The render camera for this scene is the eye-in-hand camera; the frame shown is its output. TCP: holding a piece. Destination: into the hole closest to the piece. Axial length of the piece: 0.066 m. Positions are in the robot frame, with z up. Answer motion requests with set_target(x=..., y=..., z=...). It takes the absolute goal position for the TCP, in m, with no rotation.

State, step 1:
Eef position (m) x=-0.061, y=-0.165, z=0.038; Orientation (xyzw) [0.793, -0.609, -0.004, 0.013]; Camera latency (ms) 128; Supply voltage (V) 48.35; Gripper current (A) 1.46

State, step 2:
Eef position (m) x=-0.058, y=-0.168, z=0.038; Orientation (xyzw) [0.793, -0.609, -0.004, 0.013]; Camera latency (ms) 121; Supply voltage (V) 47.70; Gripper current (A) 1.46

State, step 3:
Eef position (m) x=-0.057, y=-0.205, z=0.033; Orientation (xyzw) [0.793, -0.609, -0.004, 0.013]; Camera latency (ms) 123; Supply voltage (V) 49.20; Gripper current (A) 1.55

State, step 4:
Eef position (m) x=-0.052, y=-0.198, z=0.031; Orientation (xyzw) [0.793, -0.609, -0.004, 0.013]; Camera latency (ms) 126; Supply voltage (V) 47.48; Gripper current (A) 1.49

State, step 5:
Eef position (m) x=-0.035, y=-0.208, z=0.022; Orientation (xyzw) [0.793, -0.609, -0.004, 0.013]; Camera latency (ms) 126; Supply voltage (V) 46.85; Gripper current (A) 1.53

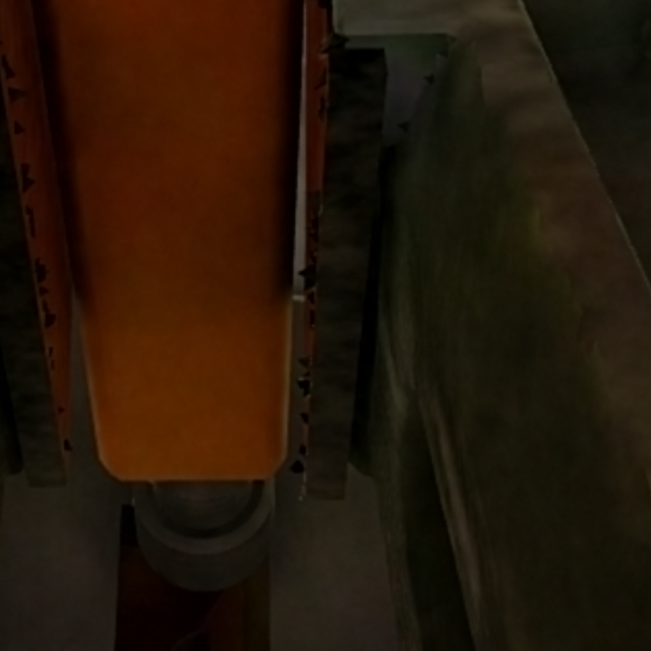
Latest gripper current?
1.53 A

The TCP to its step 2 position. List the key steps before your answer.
Now at x=-0.035, y=-0.208, z=0.022
Move by x=-0.023, y=0.040, z=0.016
x: -0.035 - 0.023 = -0.058
y: -0.208 + 0.040 = -0.168
z: 0.022 + 0.016 = 0.038
So: set_target(x=-0.058, y=-0.168, z=0.038)

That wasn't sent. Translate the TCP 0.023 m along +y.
set_target(x=-0.035, y=-0.185, z=0.022)
